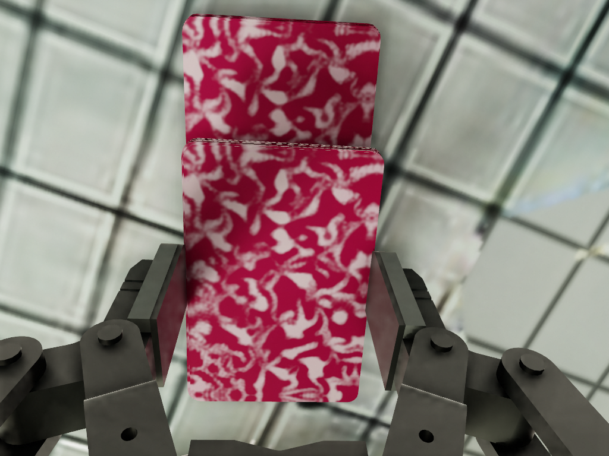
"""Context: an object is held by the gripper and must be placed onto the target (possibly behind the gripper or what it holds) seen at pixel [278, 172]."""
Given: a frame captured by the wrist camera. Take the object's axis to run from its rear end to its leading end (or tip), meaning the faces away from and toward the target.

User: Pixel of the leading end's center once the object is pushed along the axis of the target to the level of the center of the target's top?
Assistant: [278, 267]
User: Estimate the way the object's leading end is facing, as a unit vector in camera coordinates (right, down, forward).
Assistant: [-0.06, -0.34, 0.94]
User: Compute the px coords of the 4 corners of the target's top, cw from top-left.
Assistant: [180, 13], [383, 26], [357, 298], [190, 295]
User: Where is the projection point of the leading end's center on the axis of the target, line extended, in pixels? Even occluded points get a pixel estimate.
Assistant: [279, 179]
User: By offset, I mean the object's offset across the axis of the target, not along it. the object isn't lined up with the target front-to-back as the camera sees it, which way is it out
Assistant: back, away from the camera
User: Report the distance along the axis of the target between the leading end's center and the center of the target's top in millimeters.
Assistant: Hard to tell when looking along the axis: about 1 to 17 mm. A look from the side would settle it.
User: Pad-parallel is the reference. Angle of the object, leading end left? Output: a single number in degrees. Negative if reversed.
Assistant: 0.1
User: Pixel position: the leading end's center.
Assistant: [278, 279]
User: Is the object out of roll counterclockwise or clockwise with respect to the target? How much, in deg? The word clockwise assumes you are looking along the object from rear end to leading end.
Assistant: clockwise, 0.8 degrees
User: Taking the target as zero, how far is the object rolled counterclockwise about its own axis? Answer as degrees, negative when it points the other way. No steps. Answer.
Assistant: -0.8
